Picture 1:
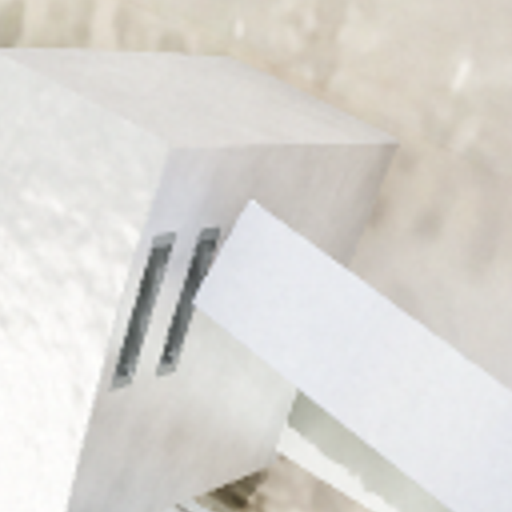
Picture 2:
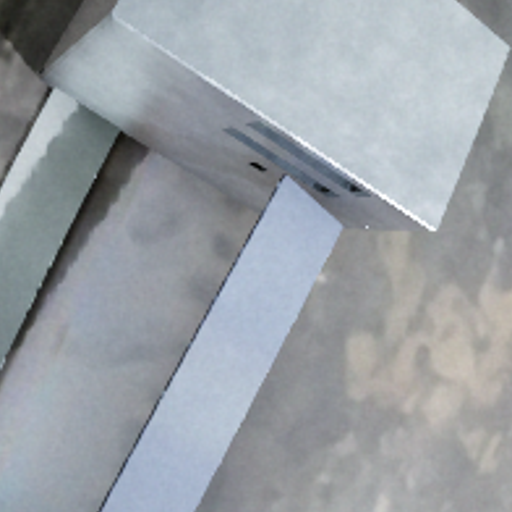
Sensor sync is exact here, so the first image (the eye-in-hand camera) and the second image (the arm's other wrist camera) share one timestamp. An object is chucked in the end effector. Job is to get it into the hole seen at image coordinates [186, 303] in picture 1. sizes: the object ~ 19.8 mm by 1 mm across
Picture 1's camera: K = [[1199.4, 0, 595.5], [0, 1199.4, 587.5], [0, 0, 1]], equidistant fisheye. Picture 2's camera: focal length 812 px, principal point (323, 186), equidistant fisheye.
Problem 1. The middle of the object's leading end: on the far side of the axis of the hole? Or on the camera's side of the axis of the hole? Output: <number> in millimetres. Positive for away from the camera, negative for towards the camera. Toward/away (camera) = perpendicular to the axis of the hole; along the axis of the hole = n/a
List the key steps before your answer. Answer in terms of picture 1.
Picture 1: leading end at (221, 252), hole at (186, 303)
Picture 2: leading end at (314, 200), hole at (282, 164)
Let g be the gap along the axis, d the offset away from picture 1's camera, and s the offset downward in picture 1
s ≈ -10.1 mm
In picture 1 it looks 0.3 mm out along the axis: 0.85 g + 0.53 d + 0.02 s = 0.3
In picture 2 it looks 9.3 mm across the axis (right is positive): -0.74 d - 0.67 s = 9.3
Solving: g = 2.7 mm, d = -3.4 mm
Answer: -3.4
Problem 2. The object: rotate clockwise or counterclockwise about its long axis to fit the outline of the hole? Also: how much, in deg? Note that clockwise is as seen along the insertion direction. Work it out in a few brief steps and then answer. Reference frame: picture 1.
Across its leading end, its midline runs from (193, 302) to (251, 201)
Matched to the hole, that would run from (200, 302) to (243, 200)
So it's rolled about 12° clockwise
Answer: Counterclockwise, 12 deg
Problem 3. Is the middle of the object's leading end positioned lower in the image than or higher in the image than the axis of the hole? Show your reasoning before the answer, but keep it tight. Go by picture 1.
Leading end at (221, 252), hole at (186, 303)
Gap along the axis ≈ 2.7 mm
Pushed straight in, it lands at (210, 245)
Its miss has a component of 61.2 px up in the image
Scale that way ≈ 6.05 px/mm
Offset = 61.2 / 6.05 = 10.1 mm
Answer: Higher
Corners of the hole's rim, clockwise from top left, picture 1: (198, 240), (217, 238), (176, 362), (158, 366)
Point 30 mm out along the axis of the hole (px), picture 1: (322, 387)
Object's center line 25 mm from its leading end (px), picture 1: (327, 333)
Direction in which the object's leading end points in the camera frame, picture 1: [-0.78, -0.61, 0.15]
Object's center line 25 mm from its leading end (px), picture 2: (258, 305)
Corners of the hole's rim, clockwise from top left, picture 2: (231, 135), (241, 132), (332, 192), (321, 192)
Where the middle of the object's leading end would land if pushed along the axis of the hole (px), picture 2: (319, 189)
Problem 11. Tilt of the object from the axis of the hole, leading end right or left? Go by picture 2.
Right
